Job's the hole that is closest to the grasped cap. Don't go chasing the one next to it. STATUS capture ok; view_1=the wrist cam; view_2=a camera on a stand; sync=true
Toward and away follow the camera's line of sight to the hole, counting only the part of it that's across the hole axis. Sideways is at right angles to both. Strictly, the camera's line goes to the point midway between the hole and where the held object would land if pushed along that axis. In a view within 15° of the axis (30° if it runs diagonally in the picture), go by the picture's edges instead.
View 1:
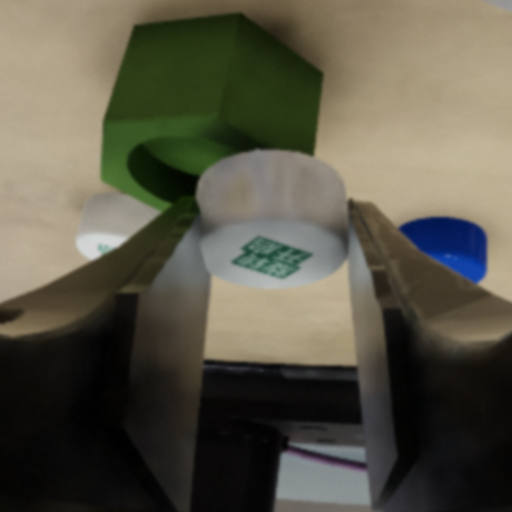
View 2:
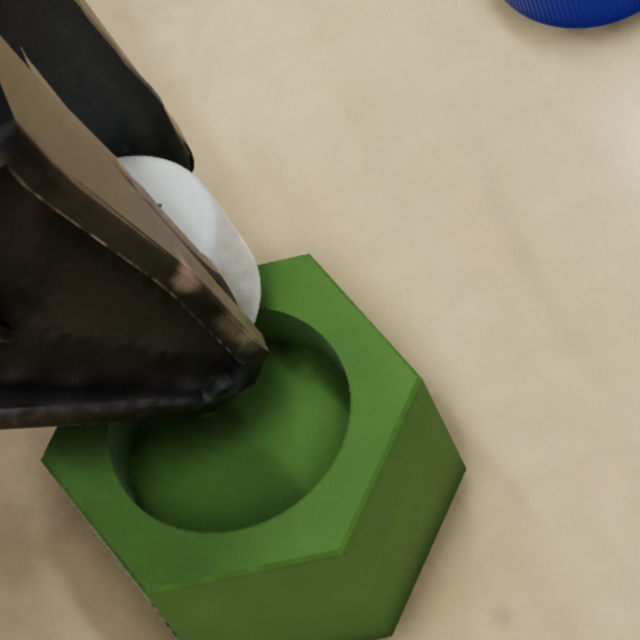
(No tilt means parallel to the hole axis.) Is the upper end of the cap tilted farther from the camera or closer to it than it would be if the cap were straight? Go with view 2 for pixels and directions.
farther
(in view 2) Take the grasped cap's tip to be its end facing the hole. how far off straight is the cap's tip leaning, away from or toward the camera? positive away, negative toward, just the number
-8°
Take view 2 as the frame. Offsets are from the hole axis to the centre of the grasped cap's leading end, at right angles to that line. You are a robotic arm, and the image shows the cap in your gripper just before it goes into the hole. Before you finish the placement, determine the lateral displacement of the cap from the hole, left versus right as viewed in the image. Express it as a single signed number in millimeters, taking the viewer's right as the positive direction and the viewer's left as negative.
-1.4 mm
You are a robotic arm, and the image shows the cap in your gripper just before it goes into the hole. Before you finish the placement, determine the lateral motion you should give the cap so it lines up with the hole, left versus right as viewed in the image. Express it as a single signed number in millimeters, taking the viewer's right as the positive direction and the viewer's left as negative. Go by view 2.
+1.4 mm
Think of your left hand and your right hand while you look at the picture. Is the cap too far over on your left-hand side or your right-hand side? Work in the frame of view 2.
It's too far over on the left-hand side.
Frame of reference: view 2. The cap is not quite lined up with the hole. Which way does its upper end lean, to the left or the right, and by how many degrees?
To the left, 2°
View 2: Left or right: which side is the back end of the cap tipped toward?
Left
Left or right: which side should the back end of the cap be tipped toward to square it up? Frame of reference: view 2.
Right
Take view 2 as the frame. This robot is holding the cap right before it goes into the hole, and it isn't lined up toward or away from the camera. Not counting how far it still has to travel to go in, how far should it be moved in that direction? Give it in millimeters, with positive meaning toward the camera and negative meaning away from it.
+16.6 mm
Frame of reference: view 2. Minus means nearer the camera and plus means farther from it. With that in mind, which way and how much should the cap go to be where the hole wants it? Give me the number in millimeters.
-16.6 mm
